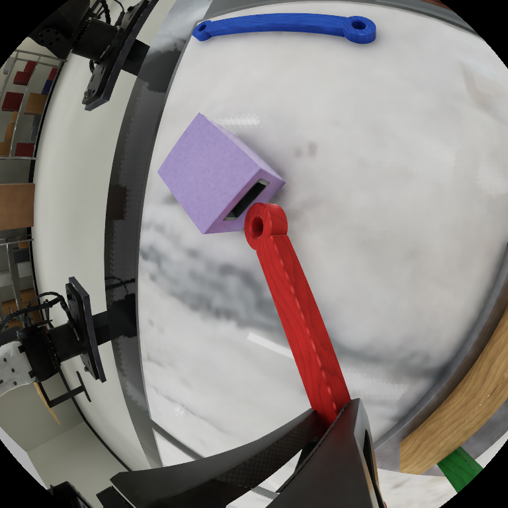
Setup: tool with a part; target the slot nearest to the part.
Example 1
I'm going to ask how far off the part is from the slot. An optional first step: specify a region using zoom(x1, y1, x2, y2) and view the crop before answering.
zoom(210, 130, 420, 340)
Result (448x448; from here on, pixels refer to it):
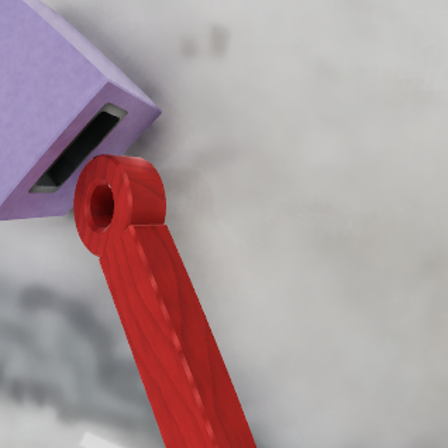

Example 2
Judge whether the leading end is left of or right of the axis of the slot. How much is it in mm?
Right, 1.4 mm

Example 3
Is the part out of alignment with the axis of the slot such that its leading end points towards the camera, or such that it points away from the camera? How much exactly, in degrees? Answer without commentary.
Away, 16°

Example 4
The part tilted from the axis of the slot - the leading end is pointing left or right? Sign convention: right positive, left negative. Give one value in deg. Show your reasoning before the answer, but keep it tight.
Leading end at (101,167)
50 mm back along its center line: (184,376)
If it were straight, that would be at (247,337)
The difference has a component of 69.2 px left
At about 4.92 px/mm, that's 69.2 / 4.92 = 14.1 mm
Its rear end leans asin(14.1 / 50) = 16° that way, so its leading end points right
=> 16

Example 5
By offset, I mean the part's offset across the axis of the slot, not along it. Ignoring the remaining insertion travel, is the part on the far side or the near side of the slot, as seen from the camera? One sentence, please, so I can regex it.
It is on the far side.

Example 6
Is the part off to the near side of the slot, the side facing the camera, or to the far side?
far

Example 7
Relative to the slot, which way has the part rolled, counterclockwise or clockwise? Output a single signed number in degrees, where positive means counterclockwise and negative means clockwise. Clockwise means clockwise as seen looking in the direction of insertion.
24

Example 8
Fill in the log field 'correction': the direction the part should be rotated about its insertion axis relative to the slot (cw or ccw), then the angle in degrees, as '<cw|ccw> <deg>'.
cw 24

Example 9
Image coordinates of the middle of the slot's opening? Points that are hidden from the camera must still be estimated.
(78,151)

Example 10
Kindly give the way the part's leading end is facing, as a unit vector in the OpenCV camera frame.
[-0.31, -0.87, 0.38]

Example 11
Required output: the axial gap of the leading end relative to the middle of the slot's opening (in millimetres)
5.3 mm

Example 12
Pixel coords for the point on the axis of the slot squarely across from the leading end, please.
(93,167)

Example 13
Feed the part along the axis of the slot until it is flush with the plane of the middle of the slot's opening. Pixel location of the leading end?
(87,151)
